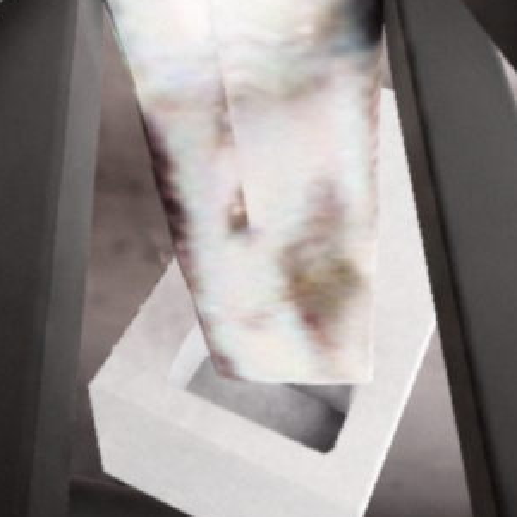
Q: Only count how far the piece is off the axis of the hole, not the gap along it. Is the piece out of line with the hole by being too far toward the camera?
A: Yes

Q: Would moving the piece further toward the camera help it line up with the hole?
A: No

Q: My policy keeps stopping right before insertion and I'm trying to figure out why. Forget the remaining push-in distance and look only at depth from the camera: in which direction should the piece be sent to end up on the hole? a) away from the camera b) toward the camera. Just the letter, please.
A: a

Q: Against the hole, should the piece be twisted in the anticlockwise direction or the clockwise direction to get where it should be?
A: clockwise

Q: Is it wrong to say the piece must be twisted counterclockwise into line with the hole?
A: Yes

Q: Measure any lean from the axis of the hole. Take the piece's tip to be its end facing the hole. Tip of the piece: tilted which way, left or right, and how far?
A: 8° to the right

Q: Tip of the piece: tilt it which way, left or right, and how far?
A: 8° to the left

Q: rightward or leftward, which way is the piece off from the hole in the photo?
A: rightward
